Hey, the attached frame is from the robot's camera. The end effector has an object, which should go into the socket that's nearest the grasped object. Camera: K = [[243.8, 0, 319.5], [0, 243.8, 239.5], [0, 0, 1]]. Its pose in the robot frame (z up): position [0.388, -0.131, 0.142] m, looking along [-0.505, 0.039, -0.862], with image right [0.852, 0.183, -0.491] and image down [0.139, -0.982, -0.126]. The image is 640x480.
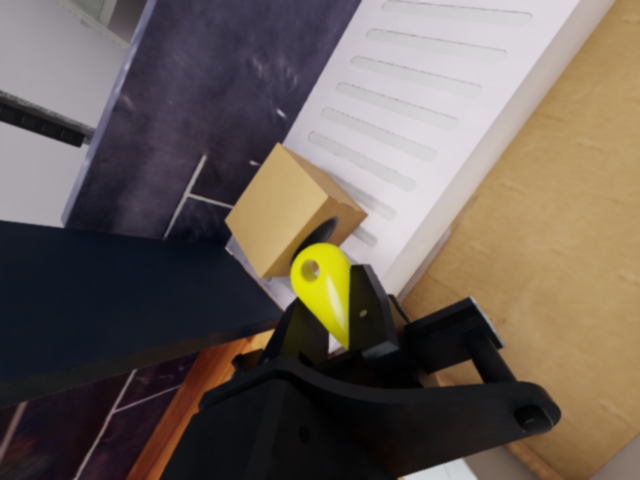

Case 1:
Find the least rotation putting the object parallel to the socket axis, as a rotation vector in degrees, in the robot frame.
[-5, -6, 8]

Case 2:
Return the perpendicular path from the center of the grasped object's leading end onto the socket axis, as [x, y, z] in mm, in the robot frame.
[1.8, 2.4, -9.3]

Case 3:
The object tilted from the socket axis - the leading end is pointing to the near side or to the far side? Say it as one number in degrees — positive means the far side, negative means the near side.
-10.2

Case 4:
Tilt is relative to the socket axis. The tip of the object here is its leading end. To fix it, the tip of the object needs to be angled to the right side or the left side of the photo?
It needs to be angled to the left side.

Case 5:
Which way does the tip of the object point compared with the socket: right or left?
Right

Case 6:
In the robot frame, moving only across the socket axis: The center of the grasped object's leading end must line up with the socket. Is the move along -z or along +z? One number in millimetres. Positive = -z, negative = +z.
9

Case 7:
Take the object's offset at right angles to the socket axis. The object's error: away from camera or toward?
Toward the camera.

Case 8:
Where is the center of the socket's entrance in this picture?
(313, 243)

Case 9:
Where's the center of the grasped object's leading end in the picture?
(304, 250)

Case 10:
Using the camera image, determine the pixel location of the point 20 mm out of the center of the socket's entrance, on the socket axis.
(336, 271)

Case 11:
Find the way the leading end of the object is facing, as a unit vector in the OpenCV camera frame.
[-0.53, -0.81, 0.26]

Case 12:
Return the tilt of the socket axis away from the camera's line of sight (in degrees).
64.4

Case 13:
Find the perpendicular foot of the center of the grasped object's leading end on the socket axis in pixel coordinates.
(317, 247)

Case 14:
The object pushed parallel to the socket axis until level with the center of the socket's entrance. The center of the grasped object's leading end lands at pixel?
(300, 245)

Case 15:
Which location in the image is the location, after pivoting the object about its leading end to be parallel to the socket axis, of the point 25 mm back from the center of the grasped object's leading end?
(334, 289)
